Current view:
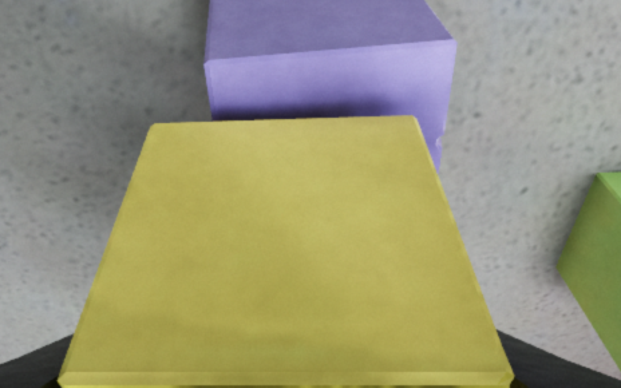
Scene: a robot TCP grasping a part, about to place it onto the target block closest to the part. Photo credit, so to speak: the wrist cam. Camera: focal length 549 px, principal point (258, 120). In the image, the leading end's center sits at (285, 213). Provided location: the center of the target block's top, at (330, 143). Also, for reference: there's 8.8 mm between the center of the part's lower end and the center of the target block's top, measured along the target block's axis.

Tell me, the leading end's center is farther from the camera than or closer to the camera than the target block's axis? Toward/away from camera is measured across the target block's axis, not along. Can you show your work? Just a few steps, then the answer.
Leading end at (285, 213), target block at (330, 143)
Gap along the axis ≈ 8.8 mm
Pushed straight on, it lands at (282, 188)
Its miss has a component of 36.6 px farther from the camera
Scale that way ≈ 3.15 px/mm
Offset = 36.6 / 3.15 = 11.6 mm
=> Farther

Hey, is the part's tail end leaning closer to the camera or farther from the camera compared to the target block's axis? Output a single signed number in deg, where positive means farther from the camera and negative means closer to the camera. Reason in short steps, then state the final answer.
If it were straight, the part would be seen about 44° from end-on
It's seen about 43° from end-on
Its tail end leans 44 - 43 = 1° closer to the camera, so its leading end points farther from the camera
=> -1

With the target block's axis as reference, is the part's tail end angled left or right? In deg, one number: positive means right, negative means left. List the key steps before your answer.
Leading end at (285, 213)
30 mm back along its center line: (286, 319)
If it were straight, that would be at (298, 321)
The difference has a component of 11.1 px left
At about 5.15 px/mm, that's 11.1 / 5.15 = 2.2 mm
Its tail end leans asin(2.2 / 30) = 4° that way, so its leading end points right
=> -4

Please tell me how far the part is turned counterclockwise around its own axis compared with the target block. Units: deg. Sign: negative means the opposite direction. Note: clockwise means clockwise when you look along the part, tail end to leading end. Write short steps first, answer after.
Across its leading end, its midline runs from (169, 215) to (405, 210)
Matched to the target block, that would run from (169, 216) to (405, 209)
So it's rolled about 1° clockwise
=> -1

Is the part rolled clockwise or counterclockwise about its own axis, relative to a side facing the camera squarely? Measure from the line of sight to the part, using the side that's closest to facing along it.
Counterclockwise

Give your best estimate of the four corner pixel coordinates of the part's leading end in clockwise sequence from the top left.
(150, 120), (416, 112), (396, 288), (184, 290)

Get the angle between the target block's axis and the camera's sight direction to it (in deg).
38

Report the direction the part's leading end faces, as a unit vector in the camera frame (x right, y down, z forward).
[0.04, -0.54, 0.84]

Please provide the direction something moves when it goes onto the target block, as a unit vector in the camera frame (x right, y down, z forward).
[-0.04, -0.56, 0.83]
